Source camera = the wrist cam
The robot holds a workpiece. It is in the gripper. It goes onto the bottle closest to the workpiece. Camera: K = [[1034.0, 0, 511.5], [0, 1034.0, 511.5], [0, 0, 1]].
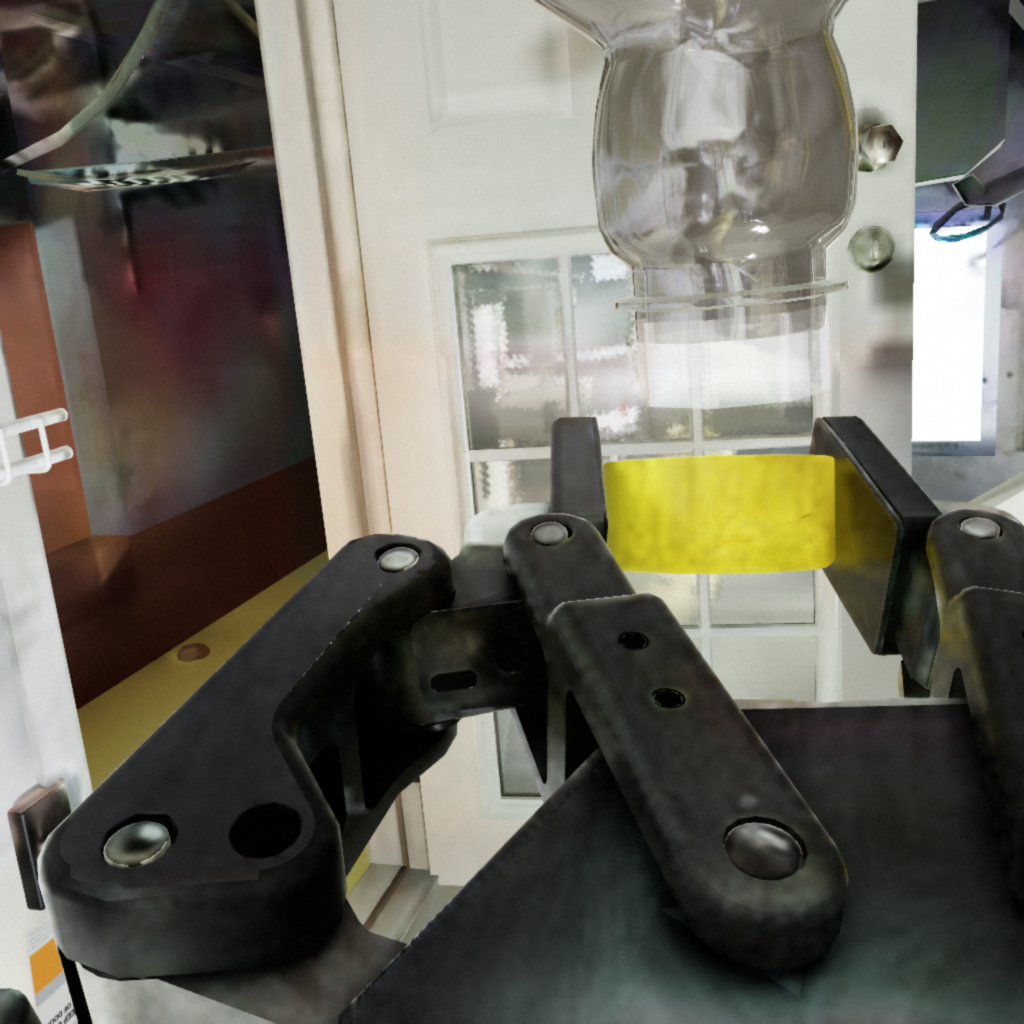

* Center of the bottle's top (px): (732, 394)
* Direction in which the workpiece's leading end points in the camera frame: [-0.02, -1.00, -0.01]
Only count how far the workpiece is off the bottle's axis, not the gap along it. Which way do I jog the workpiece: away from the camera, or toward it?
away
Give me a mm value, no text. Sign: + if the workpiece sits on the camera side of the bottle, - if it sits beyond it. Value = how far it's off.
7
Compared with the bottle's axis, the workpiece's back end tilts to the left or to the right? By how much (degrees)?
1° left
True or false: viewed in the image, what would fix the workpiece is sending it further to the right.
True
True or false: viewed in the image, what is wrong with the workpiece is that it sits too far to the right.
False
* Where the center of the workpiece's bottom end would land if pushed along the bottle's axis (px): (713, 402)
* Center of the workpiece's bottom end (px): (716, 460)
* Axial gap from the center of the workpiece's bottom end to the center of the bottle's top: 9 mm
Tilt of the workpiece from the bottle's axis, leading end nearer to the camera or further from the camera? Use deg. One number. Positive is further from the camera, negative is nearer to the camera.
14
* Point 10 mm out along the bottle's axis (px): (734, 457)
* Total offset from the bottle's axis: 7 mm
